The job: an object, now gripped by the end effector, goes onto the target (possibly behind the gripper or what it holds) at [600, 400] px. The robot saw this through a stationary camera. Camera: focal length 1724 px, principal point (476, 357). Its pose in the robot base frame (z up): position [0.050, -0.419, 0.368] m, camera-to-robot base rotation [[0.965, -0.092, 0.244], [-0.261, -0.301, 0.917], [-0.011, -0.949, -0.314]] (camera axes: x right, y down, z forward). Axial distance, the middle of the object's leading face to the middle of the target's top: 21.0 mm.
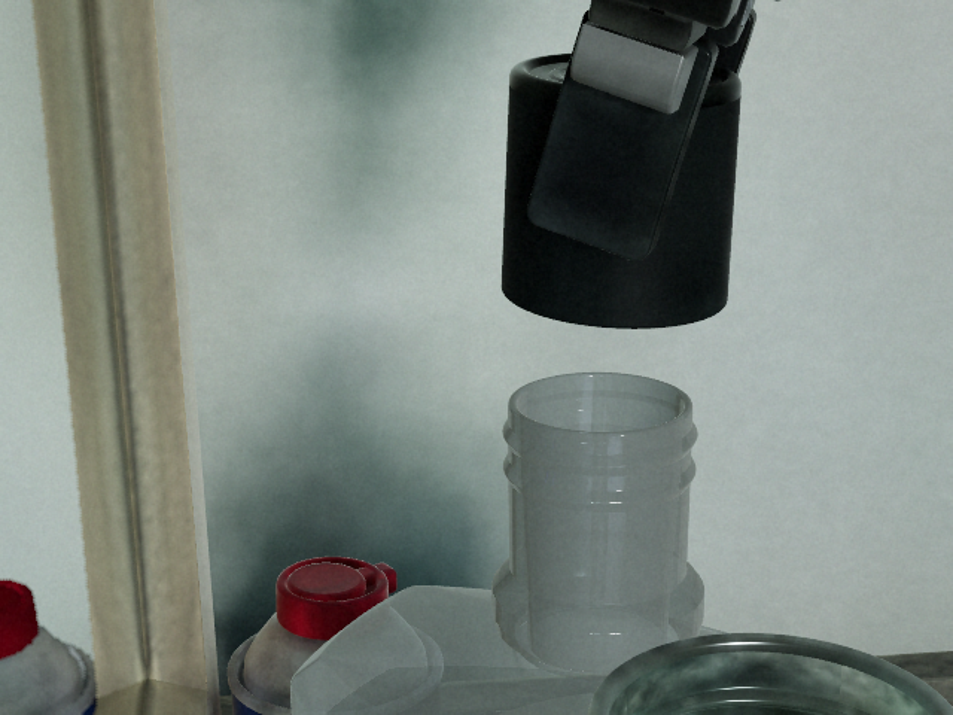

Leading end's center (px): (613, 294)
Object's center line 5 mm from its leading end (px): (615, 267)
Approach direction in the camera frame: [0.01, 0.95, 0.31]
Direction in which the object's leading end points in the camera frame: [-0.03, 0.94, 0.33]
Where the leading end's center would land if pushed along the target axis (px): (612, 402)
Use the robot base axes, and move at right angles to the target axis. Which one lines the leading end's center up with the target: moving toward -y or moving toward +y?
+y
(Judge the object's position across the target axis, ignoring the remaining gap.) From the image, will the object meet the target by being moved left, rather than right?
Yes
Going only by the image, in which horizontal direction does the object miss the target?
Rightward
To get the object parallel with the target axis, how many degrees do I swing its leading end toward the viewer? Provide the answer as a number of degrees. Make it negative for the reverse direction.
1
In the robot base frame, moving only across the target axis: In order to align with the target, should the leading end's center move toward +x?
No
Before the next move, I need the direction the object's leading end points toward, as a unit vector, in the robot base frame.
[-0.04, 0.03, -1.00]
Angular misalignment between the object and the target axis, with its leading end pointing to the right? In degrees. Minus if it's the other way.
-2
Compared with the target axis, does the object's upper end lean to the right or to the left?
Right
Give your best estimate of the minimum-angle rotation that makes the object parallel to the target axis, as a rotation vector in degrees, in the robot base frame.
[-1, -2, 0]
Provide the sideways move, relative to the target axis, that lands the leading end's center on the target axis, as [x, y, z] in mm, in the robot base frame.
[-1.8, 1.8, 0.0]
